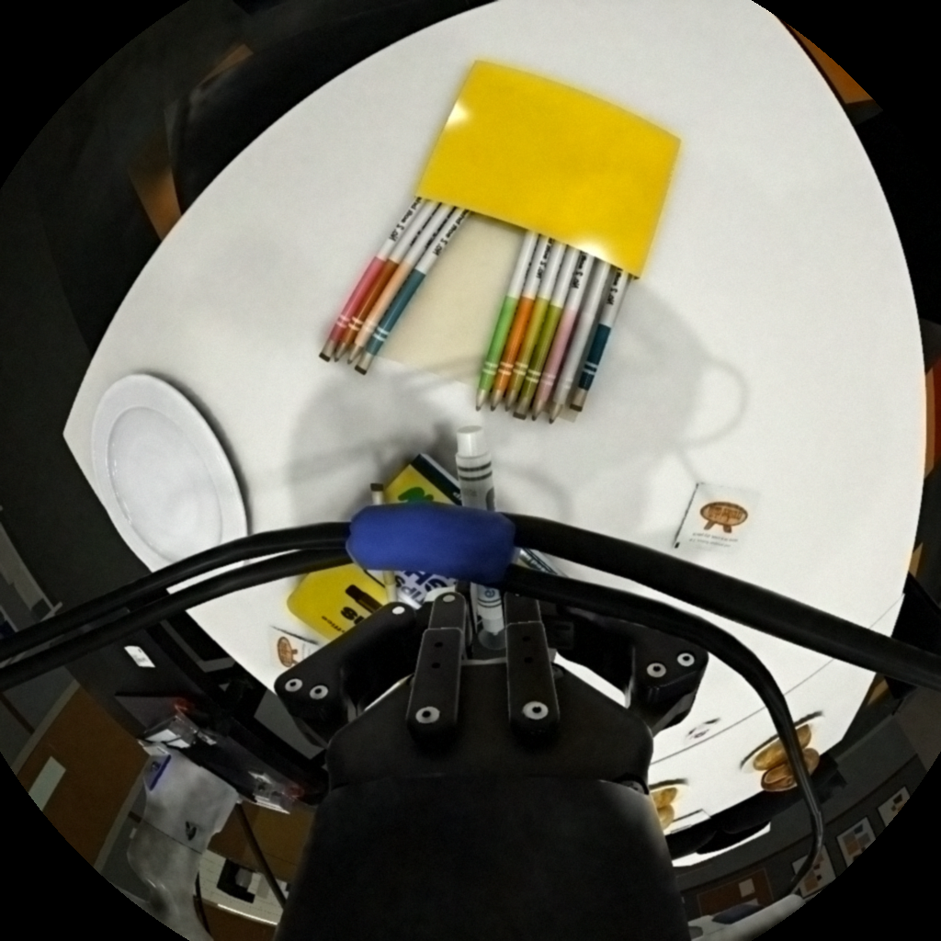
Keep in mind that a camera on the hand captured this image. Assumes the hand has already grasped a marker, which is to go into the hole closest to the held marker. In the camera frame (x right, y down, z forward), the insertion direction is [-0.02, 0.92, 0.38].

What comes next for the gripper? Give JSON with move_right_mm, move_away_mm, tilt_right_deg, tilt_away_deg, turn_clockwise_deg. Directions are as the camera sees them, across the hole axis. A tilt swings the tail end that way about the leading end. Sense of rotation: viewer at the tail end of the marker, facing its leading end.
{"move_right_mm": 0.1, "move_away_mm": -0.7, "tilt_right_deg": 8, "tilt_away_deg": 1, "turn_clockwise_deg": 0}

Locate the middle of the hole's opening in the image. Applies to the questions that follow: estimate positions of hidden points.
(495, 636)

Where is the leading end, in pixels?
(495, 634)

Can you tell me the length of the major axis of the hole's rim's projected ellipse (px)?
32

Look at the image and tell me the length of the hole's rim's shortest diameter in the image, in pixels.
23

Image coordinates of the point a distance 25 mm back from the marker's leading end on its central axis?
(491, 600)

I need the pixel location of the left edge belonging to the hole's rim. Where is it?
(479, 635)

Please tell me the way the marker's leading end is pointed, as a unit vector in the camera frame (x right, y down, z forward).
[0.12, 0.92, 0.38]

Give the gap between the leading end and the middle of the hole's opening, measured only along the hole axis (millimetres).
1.3

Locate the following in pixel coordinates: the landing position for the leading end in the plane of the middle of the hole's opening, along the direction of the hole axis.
(495, 635)

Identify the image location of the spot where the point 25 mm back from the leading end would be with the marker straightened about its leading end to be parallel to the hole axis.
(498, 600)
